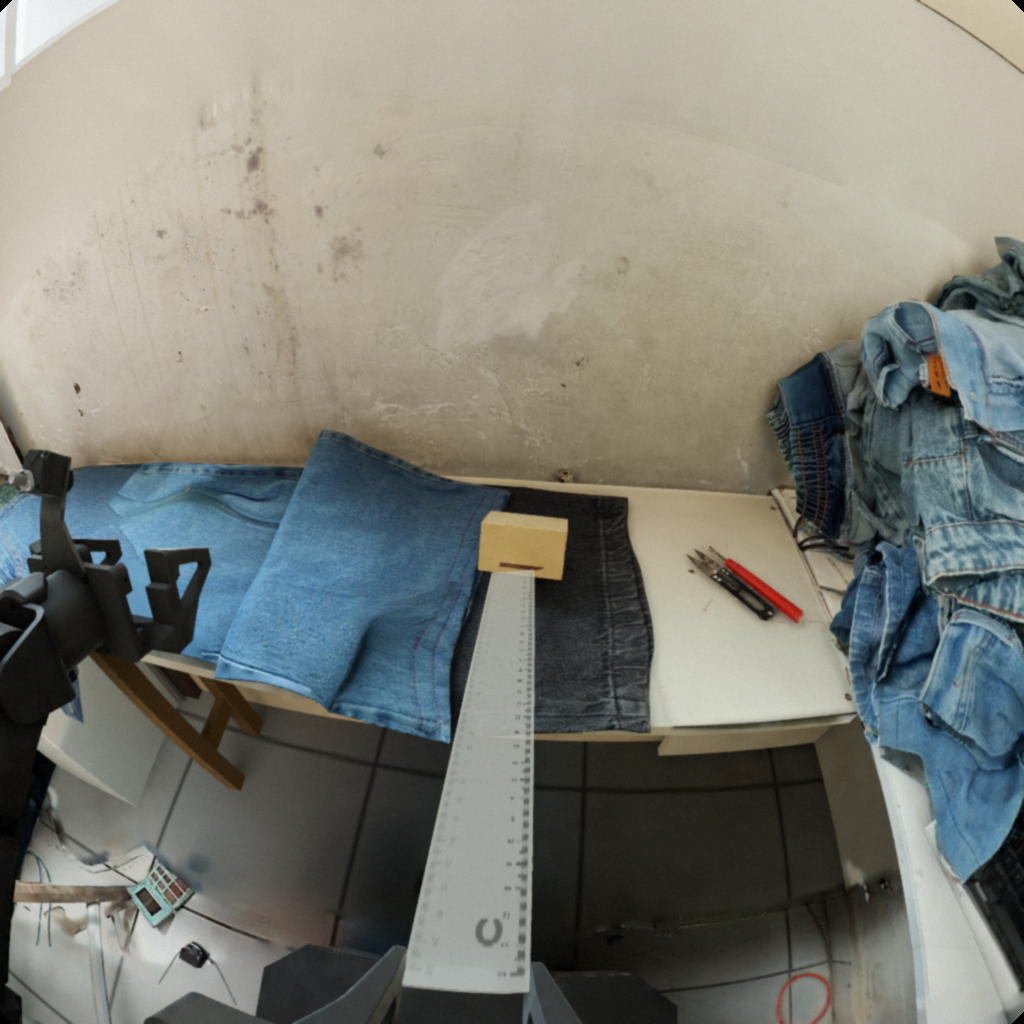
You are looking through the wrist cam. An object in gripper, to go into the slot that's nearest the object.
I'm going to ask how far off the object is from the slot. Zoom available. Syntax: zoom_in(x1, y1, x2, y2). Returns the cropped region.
zoom_in(450, 550, 560, 660)
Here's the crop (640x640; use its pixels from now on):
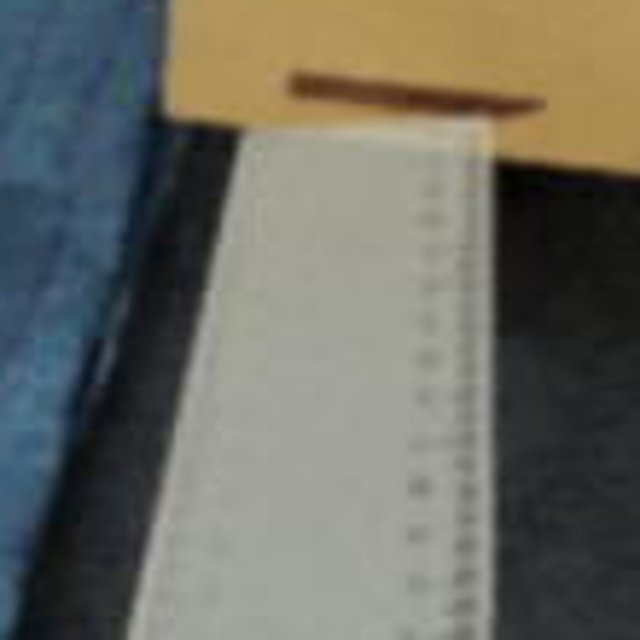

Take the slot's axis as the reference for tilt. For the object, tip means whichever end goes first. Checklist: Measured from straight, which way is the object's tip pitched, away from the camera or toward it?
The tip is pitched 2° toward the camera.

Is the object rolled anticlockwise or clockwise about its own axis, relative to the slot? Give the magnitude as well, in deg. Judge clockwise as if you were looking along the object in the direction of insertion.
Anticlockwise, 10°

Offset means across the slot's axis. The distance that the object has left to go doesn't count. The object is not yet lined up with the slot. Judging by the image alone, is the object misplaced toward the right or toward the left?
Toward the left

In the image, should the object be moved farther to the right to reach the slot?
Yes

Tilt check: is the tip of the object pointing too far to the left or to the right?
left

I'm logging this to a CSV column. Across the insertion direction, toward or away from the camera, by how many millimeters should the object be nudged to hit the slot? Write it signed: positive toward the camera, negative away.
5.1
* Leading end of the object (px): (367, 129)
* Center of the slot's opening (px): (415, 98)
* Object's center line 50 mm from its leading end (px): (350, 280)

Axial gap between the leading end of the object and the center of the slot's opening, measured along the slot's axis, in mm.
Hard to tell from this far: about 0 to 13 mm. A closer look would help.
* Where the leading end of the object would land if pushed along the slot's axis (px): (370, 120)
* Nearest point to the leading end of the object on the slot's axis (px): (412, 107)
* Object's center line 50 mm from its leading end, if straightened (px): (319, 258)
